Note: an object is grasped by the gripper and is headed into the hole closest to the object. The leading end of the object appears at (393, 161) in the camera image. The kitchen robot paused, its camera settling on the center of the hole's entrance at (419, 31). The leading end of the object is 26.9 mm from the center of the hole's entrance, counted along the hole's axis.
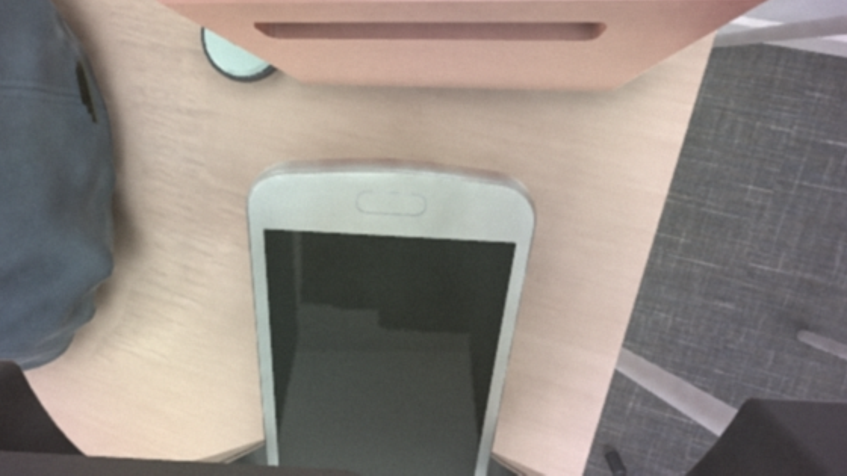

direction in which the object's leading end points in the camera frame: [0.04, -0.92, -0.40]
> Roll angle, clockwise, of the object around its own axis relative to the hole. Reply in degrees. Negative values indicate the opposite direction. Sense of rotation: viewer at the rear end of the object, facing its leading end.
+10
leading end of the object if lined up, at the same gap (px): (411, 161)
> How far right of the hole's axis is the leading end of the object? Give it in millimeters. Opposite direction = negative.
-4
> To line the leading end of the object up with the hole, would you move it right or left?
right
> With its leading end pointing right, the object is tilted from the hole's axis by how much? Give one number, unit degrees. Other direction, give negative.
0
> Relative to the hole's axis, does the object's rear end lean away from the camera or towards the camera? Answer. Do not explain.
away
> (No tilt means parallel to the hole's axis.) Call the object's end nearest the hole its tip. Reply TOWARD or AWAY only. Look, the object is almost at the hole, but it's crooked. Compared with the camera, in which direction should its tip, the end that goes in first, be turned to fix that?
AWAY
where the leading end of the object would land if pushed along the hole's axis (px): (401, 38)
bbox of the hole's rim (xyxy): [253, 21, 606, 40]
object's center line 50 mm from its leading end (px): (383, 339)
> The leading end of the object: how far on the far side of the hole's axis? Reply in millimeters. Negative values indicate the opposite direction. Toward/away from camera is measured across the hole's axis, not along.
+6
